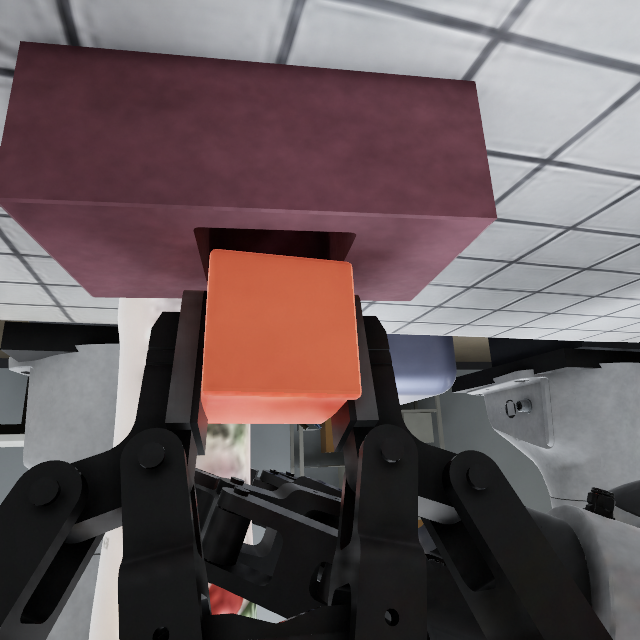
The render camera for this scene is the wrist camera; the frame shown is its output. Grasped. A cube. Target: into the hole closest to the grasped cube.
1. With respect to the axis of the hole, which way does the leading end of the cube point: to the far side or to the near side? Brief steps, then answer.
Leading end at [272, 286]
30 mm back along its center line: [272, 392]
If it were straight, that would be at [273, 394]
The difference has a component of 1.6 px to the near side
At about 0.49 px/mm, that's 1.6 / 0.49 = 3.3 mm
Its rear end leans asin(3.3 / 30) = 6° that way, so its leading end points to the far side
So: Far side
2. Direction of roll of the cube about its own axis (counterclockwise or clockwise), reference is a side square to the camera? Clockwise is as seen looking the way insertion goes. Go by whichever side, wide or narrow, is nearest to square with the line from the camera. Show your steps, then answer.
Across its leading end, its midline runs from [207, 280] to [333, 291]
Square to the camera, that would run from [208, 285] to [335, 286]
So it's rolled about 9° clockwise
So: Clockwise
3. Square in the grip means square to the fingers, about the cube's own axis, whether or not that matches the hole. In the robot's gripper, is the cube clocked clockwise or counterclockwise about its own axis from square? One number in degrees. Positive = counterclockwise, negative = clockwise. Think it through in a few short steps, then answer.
Across its leading end, its midline runs from [207, 280] to [333, 291]
Square in the fingers, that would run from [208, 284] to [335, 288]
So it's rolled about 6° clockwise
So: -6
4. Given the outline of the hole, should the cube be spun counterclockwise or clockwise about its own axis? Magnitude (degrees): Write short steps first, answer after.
Across its leading end, its midline runs from [207, 280] to [333, 291]
Matched to the hole, that would run from [208, 284] to [335, 287]
So it's rolled about 7° clockwise
So: 7 degrees counterclockwise
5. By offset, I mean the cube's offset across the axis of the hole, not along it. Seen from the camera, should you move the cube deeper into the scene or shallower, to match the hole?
Shallower
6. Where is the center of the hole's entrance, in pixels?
[273, 263]
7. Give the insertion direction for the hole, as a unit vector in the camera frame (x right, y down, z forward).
[-0.04, -0.96, 0.28]
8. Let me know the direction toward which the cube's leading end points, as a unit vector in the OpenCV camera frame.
[-0.04, -0.92, 0.38]
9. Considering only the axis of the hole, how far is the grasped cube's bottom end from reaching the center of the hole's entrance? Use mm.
6.2 mm
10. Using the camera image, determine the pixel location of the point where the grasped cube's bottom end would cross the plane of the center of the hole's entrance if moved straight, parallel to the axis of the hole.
[272, 265]
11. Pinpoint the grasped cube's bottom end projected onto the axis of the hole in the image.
[273, 283]
